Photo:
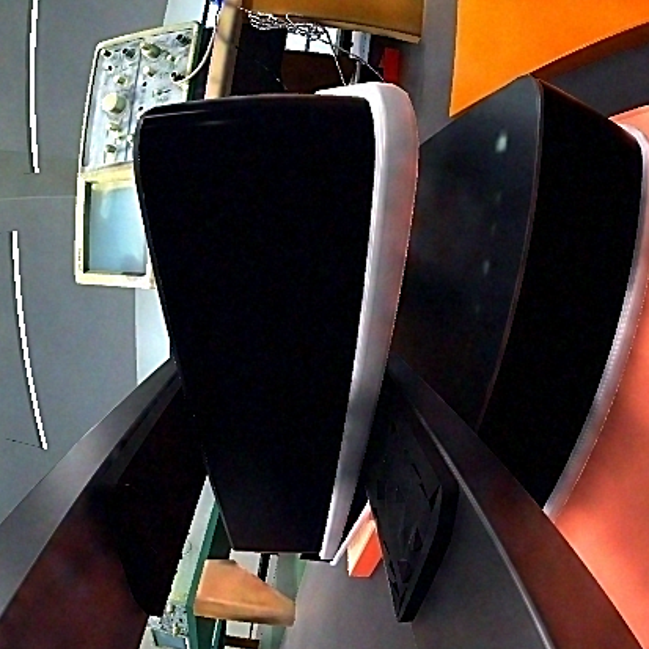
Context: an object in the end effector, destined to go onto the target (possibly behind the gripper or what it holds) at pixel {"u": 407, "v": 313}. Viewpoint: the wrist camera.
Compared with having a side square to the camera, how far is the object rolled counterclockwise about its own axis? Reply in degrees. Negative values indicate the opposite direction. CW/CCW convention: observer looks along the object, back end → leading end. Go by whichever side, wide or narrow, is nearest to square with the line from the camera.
-31
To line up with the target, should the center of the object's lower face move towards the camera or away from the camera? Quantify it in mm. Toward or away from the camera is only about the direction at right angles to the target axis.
0.4 mm towards
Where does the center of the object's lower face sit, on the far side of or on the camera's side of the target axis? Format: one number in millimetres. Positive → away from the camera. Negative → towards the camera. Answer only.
0.4
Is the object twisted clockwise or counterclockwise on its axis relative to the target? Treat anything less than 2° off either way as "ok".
clockwise
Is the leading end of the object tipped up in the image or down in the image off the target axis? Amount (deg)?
8° up
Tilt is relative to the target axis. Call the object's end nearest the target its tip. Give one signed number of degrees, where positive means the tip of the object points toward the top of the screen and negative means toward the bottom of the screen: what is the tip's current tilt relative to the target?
8
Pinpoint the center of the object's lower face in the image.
[341, 300]
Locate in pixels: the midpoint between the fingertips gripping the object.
[284, 409]
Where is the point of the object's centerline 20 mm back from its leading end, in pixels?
[269, 299]
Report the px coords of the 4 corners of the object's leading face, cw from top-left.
[328, 92], [438, 88], [336, 567], [320, 344]
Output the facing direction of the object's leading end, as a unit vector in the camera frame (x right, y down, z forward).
[1.00, 0.00, -0.04]
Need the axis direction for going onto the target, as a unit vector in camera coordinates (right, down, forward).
[0.99, 0.14, -0.01]
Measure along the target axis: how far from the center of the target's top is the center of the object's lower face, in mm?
19.5 mm
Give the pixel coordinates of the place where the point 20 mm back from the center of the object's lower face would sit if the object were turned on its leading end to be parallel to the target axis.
[269, 289]
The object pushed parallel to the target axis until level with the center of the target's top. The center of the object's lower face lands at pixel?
[407, 312]
